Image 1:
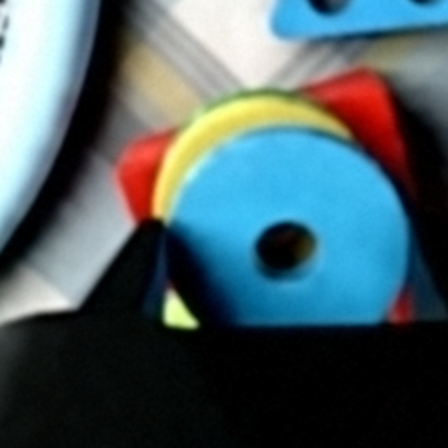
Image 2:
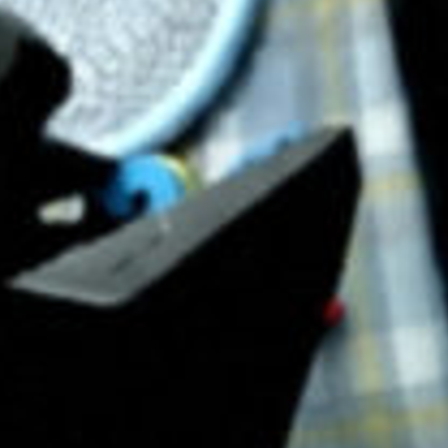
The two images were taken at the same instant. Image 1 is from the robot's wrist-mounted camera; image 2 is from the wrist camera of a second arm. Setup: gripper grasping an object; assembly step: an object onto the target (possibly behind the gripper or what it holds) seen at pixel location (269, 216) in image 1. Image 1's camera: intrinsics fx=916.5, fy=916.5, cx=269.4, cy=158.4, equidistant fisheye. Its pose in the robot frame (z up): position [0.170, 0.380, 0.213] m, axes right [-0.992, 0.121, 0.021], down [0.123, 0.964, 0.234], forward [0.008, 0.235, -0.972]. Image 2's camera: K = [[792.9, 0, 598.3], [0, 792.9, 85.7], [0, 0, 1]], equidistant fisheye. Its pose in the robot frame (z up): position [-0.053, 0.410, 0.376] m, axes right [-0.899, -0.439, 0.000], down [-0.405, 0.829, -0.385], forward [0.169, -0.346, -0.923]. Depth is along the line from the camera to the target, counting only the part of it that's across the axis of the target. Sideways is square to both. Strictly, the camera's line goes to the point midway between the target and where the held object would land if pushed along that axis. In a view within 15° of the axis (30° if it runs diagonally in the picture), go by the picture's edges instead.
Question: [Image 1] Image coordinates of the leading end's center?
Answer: (286, 238)
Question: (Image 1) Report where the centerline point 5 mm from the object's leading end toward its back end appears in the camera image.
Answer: (287, 247)
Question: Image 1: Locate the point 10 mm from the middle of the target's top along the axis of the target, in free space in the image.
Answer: (270, 233)
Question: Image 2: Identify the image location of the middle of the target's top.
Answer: (153, 199)
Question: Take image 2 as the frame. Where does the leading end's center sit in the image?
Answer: (148, 204)
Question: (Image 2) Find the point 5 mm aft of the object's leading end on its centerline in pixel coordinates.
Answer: (143, 202)
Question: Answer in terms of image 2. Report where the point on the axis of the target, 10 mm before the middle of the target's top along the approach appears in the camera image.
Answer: (143, 194)
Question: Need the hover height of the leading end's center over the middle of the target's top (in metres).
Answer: 0.0055 m
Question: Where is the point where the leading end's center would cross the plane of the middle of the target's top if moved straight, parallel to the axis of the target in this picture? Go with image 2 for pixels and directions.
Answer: (154, 207)
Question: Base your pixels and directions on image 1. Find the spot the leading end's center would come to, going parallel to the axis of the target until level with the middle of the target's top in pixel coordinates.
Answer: (285, 229)
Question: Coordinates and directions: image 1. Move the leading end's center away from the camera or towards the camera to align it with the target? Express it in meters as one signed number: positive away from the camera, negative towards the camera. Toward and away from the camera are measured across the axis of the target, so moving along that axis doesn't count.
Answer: -0.0028
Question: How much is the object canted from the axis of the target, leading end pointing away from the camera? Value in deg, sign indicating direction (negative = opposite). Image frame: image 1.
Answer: -1.4
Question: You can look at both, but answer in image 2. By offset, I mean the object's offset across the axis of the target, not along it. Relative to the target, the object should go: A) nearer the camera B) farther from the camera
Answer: B
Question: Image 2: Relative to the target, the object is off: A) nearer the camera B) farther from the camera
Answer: A
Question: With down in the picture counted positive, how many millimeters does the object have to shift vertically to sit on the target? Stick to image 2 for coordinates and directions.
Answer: -3.2 mm
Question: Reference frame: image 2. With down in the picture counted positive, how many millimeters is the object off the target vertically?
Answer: 3.2 mm
